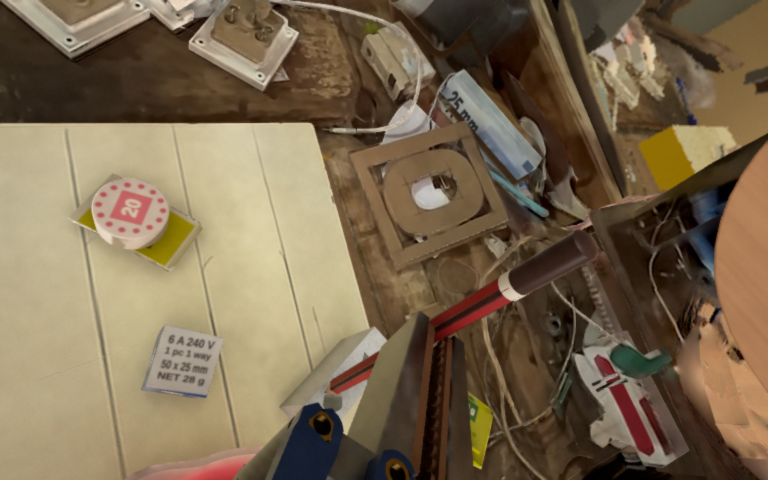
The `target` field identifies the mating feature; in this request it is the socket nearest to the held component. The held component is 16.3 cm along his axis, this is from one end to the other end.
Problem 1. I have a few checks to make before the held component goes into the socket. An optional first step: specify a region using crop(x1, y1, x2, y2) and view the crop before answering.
crop(280, 340, 380, 440)
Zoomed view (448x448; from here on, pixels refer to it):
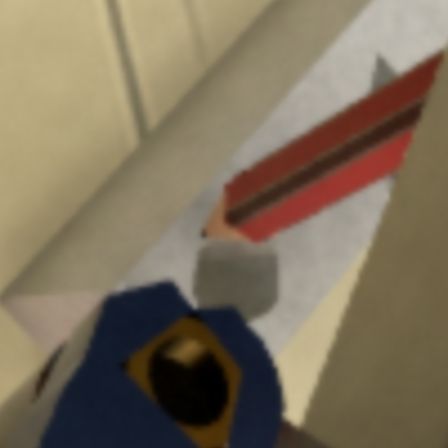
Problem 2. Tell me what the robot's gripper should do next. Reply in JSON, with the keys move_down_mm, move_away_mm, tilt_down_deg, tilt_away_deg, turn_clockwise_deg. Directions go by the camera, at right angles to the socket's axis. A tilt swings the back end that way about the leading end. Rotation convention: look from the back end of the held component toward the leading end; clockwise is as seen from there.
{"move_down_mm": 4.9, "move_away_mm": 4.2, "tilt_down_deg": 9, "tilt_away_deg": -2, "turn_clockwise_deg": 0}
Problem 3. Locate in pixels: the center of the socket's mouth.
(237, 277)
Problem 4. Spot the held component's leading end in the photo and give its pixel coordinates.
(202, 235)
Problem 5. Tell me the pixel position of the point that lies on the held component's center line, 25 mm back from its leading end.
(292, 183)
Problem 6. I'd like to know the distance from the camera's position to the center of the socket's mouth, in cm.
24.1 cm
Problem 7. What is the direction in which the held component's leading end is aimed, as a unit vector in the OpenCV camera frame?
[-0.47, 0.47, 0.75]
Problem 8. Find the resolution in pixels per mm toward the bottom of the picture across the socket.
9.4
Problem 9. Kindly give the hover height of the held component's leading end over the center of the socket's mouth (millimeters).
0.9
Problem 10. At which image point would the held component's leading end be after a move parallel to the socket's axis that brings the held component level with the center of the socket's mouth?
(199, 235)
